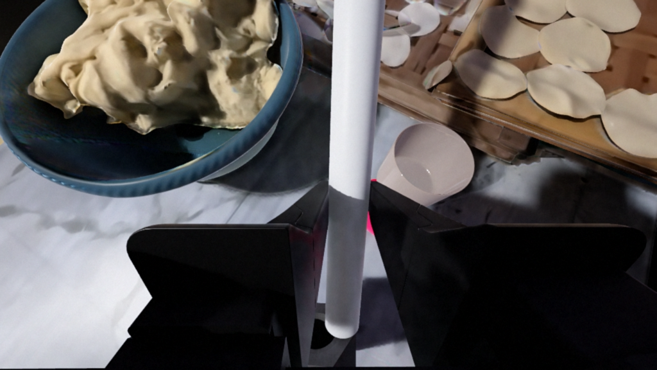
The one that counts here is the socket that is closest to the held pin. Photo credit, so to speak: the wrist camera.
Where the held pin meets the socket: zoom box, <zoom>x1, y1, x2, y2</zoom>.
<zoom>260, 180, 450, 370</zoom>
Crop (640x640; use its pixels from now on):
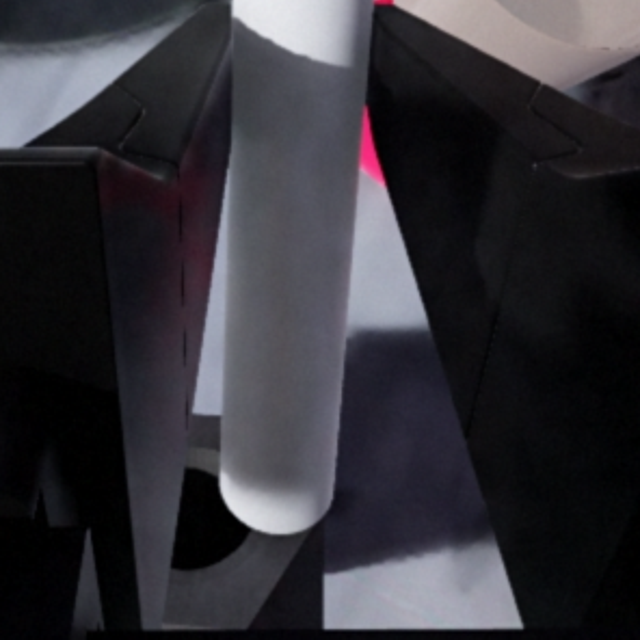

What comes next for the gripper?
Tilt the held pin's tail end 3° left, pivoting on its leading end. Shift the held pin 15.1 mm left and 2.1 mm towards the camera. Then slide it straight in.

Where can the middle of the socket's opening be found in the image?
(190, 503)

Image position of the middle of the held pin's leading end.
(276, 481)

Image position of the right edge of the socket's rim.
(257, 500)

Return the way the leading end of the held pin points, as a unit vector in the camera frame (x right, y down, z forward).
[-0.03, 0.96, 0.27]

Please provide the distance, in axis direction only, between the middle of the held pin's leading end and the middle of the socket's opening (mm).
1.6 mm

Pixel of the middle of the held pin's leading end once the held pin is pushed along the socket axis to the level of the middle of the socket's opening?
(276, 488)
